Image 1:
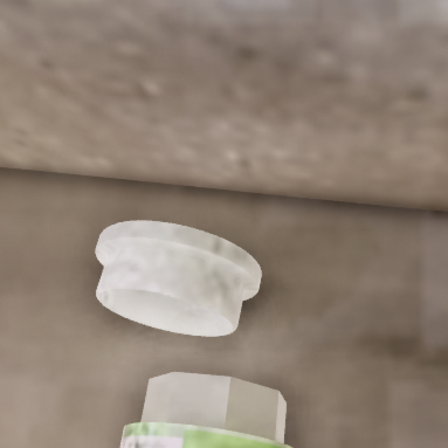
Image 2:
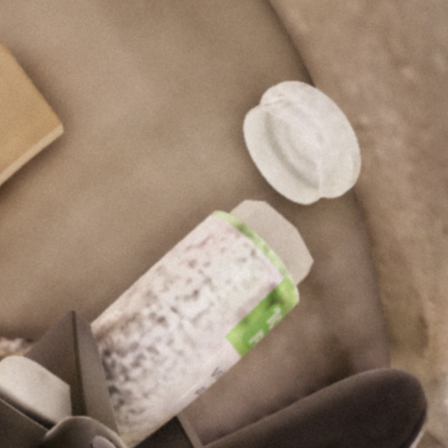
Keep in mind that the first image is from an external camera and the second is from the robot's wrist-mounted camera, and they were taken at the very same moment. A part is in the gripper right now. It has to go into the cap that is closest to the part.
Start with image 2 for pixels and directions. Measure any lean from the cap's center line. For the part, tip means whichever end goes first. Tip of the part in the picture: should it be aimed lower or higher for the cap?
lower

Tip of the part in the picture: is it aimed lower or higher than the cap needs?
higher

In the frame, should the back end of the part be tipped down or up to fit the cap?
up

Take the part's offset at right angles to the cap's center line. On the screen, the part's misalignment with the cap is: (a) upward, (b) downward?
(b) downward

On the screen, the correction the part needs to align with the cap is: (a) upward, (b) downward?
(a) upward
